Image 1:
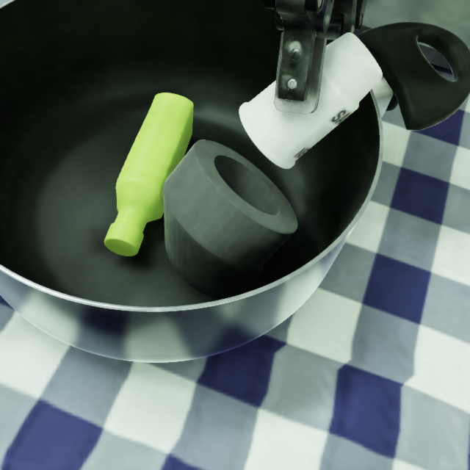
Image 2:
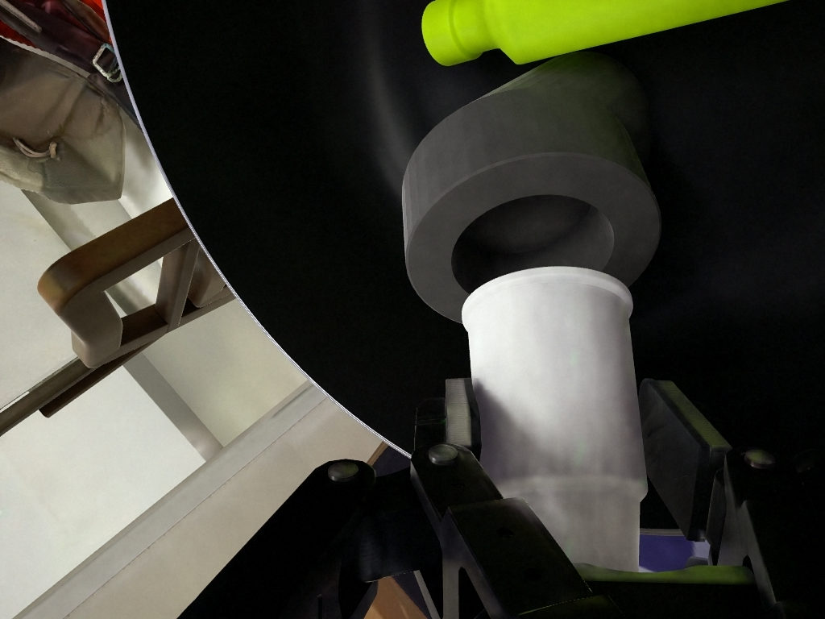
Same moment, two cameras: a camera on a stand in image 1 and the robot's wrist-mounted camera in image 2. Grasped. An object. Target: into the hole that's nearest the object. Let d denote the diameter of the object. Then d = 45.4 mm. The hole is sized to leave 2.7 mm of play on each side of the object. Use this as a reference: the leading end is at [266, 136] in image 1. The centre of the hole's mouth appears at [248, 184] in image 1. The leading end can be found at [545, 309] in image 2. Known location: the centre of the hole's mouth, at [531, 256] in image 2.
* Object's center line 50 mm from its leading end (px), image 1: [336, 78]
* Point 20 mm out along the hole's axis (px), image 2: [542, 305]
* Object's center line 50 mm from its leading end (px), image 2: [562, 496]
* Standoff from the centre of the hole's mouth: 29.1 mm
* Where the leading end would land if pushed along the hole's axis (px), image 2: [528, 234]
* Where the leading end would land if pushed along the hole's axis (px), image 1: [235, 173]
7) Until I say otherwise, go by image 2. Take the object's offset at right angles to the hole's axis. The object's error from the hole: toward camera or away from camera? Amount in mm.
Toward camera, 10.1 mm.
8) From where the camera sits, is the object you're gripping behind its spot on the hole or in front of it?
In front
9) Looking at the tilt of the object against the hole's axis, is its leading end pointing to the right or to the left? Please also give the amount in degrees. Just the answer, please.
Right, 6°
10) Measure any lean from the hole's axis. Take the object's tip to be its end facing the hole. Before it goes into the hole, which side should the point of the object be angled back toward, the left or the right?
It should be angled back toward the left.
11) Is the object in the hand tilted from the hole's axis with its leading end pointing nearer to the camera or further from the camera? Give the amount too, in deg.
Nearer, 9°
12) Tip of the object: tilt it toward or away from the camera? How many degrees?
Away, 9°
